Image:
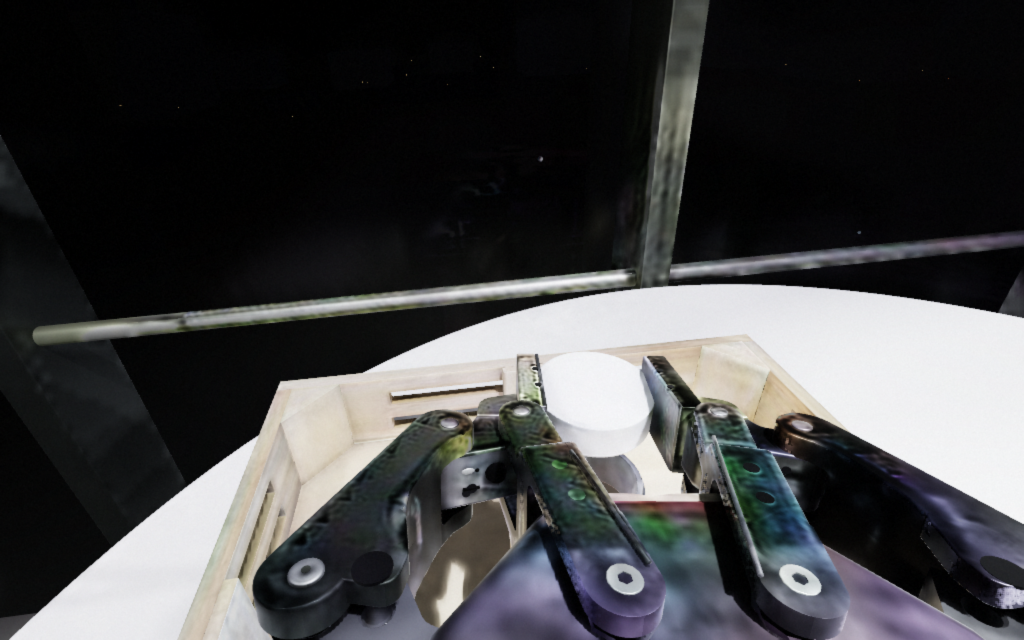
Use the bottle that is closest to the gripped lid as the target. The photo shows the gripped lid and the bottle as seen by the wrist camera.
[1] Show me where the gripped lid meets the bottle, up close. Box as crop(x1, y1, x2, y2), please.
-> crop(470, 330, 690, 550)
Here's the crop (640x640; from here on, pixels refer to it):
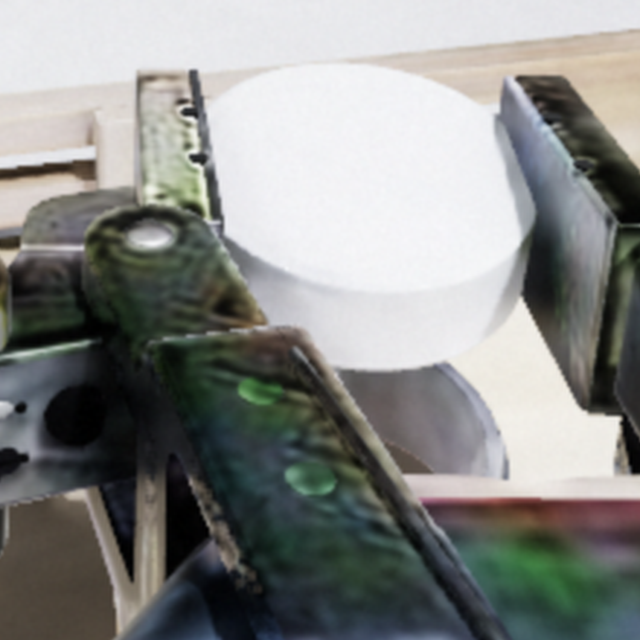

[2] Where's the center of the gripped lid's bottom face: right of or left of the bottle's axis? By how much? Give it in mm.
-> Left, 2.3 mm

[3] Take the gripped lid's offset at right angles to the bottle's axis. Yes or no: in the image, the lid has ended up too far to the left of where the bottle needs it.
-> Yes

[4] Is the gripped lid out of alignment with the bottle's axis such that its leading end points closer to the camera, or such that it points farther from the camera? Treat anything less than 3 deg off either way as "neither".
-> neither

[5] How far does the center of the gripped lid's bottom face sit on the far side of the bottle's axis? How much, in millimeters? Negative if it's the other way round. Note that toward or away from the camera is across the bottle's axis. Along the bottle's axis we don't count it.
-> 11.0

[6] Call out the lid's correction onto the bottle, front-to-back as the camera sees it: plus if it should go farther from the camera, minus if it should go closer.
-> -11.0 mm
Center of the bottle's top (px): x=350, y=430
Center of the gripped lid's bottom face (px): x=349, y=241
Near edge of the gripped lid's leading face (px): x=335, y=369
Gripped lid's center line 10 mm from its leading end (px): x=358, y=175
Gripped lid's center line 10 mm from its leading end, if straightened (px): x=355, y=174
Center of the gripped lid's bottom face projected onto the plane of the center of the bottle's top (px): x=338, y=358
